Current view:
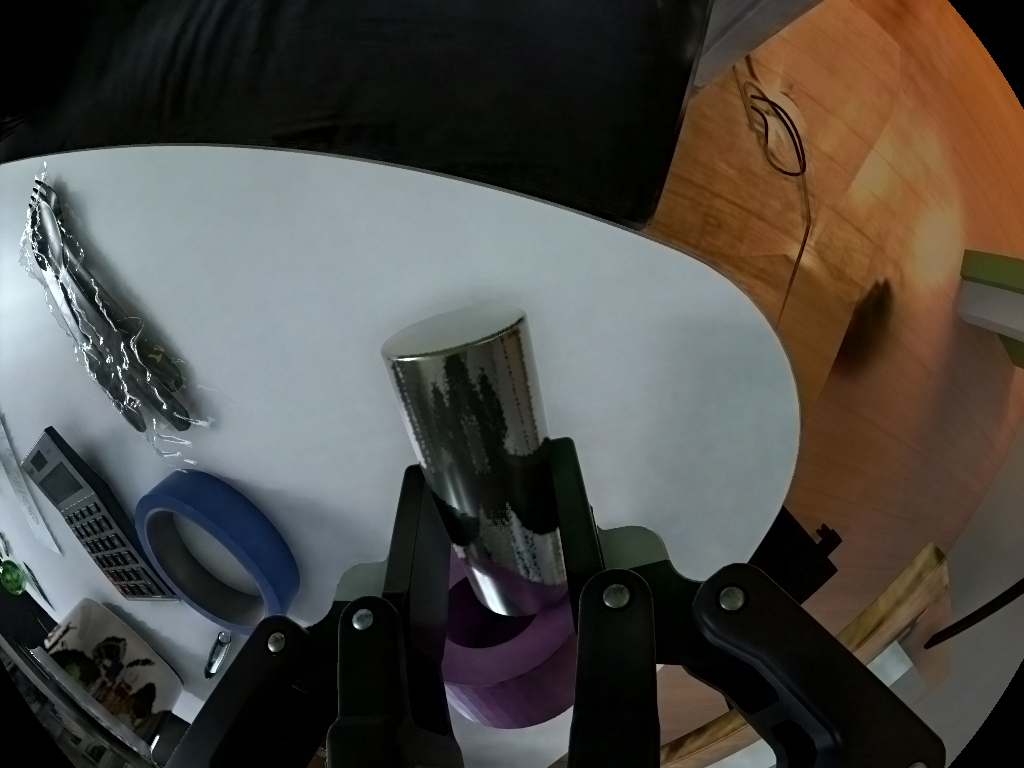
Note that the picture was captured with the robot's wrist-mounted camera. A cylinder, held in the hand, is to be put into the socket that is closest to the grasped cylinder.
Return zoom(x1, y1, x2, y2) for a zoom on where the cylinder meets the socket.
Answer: zoom(280, 190, 750, 660)
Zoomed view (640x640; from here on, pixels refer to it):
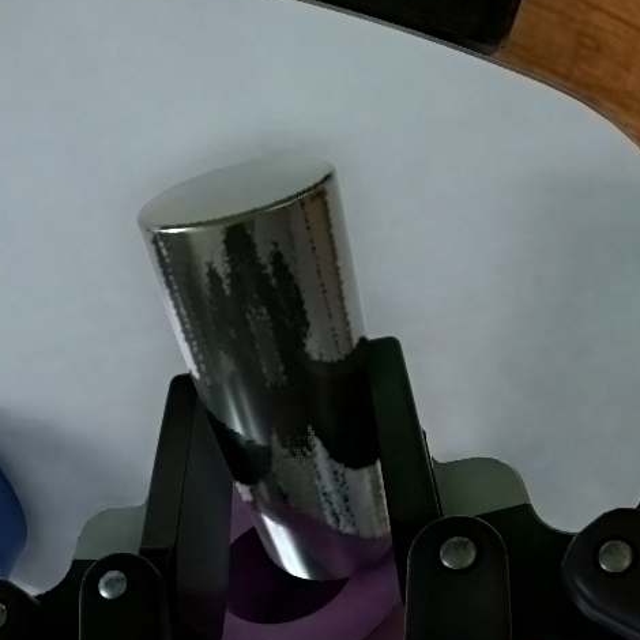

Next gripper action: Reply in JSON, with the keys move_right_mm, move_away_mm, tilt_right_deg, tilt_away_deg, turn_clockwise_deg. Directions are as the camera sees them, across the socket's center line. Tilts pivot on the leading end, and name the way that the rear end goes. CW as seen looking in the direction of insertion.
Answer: {"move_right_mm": -13.8, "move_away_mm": -2.7, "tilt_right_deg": -3, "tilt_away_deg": 7, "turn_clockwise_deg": 0}

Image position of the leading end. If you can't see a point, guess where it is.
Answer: (330,524)

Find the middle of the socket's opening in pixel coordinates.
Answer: (283,564)

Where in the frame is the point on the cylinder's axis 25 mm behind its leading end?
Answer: (308,452)

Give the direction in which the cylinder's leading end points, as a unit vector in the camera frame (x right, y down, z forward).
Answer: [0.20, 0.89, 0.41]

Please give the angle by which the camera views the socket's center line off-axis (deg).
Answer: 44

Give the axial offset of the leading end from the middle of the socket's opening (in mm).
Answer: 3

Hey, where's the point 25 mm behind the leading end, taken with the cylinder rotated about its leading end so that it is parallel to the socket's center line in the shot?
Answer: (297,446)

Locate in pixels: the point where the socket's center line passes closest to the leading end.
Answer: (279,556)

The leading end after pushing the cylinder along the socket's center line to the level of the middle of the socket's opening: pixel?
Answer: (334,533)
